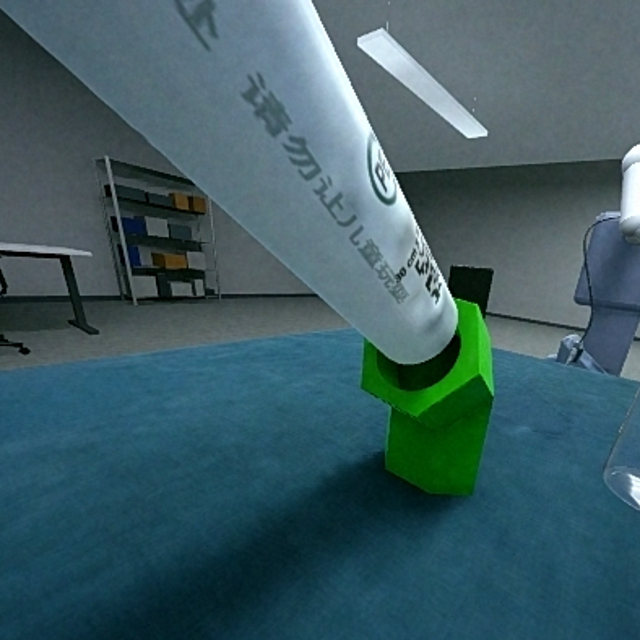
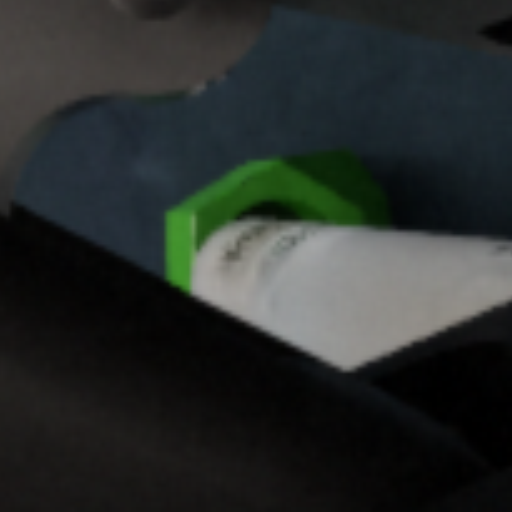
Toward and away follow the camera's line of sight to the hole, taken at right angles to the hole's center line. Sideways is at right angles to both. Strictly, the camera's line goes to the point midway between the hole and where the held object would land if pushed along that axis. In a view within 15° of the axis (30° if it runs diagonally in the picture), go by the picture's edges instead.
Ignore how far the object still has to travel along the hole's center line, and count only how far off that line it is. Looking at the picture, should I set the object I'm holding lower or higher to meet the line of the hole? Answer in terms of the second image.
higher

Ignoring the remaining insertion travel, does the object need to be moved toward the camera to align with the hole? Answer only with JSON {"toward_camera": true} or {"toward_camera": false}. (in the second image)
{"toward_camera": false}

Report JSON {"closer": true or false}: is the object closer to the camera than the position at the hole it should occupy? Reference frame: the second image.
{"closer": true}

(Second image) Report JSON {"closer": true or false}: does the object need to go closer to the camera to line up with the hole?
{"closer": false}
